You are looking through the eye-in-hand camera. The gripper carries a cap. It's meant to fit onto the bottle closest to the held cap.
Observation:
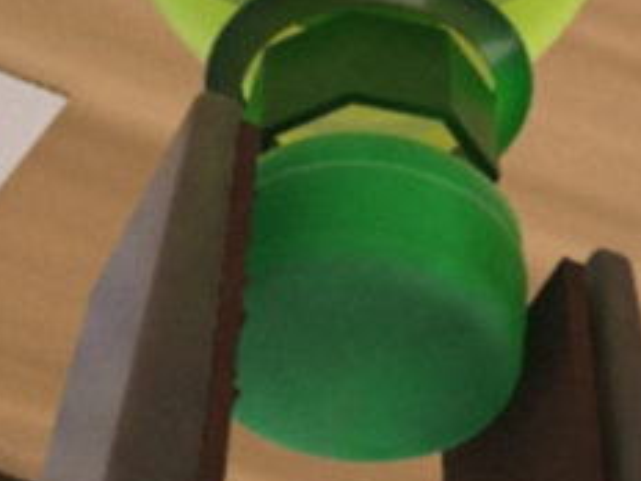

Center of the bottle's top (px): (368, 188)
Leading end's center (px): (366, 243)
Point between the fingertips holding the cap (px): (358, 281)
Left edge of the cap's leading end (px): (210, 235)
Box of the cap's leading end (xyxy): [210, 131, 523, 344]
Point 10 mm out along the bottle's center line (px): (368, 266)
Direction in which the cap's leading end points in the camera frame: [0.07, -0.72, 0.69]
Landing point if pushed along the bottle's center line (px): (366, 202)
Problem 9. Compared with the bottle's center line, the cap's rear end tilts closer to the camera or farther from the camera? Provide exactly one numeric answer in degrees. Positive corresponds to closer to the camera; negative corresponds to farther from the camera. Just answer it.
-1
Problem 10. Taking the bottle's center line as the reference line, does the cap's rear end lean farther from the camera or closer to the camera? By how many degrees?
1° farther
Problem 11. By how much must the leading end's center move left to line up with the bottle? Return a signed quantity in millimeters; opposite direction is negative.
-0.1
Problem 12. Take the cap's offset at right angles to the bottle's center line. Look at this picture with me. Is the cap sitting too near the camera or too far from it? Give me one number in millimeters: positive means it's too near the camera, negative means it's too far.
-1.9 mm
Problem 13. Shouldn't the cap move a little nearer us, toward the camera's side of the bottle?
Yes
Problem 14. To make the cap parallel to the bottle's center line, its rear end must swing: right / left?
Right
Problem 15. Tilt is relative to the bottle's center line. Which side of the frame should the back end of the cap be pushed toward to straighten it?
Right
